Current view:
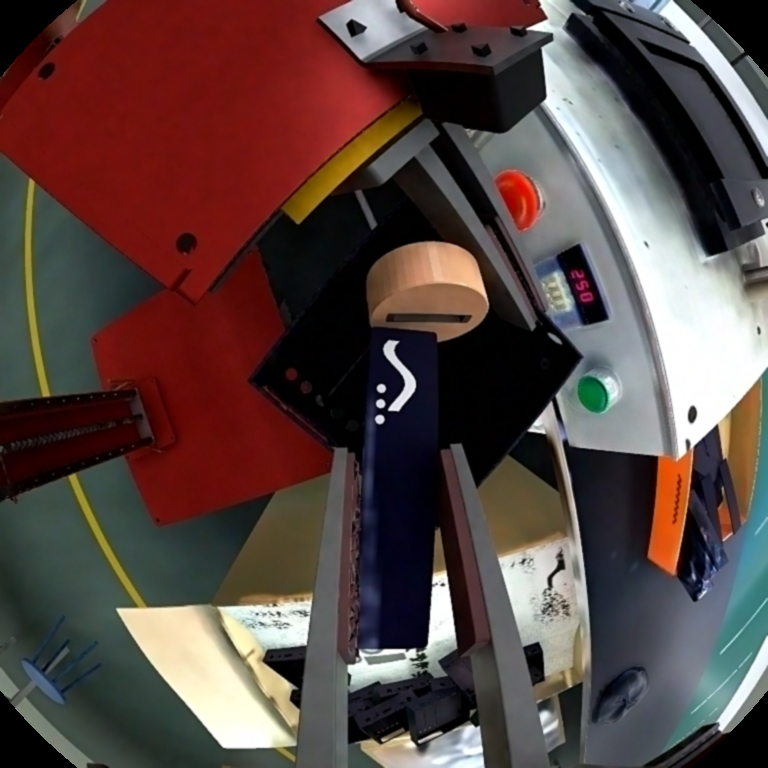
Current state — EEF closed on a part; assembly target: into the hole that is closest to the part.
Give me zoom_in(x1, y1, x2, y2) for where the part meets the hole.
zoom_in(240, 240, 590, 590)
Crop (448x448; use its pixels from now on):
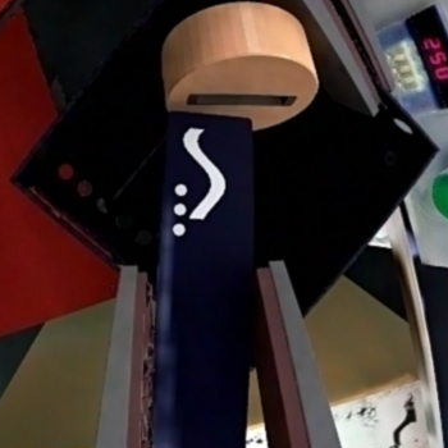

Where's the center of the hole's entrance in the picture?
(243, 99)

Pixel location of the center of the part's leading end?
(210, 114)

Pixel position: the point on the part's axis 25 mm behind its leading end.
(208, 204)

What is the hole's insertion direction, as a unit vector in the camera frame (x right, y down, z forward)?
[-0.09, -0.94, 0.33]

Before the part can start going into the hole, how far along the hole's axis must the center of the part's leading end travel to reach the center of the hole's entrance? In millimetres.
5.0 mm

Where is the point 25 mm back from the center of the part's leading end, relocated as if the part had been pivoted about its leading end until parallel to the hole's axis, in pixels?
(221, 203)

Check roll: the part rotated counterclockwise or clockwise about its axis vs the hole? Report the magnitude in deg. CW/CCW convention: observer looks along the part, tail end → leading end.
2° counterclockwise

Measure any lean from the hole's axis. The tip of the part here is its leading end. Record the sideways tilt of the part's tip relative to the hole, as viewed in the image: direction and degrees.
Right, 7°

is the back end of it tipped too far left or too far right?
left

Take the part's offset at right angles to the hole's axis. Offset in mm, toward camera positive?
3.3 mm

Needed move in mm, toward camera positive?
-3.3 mm
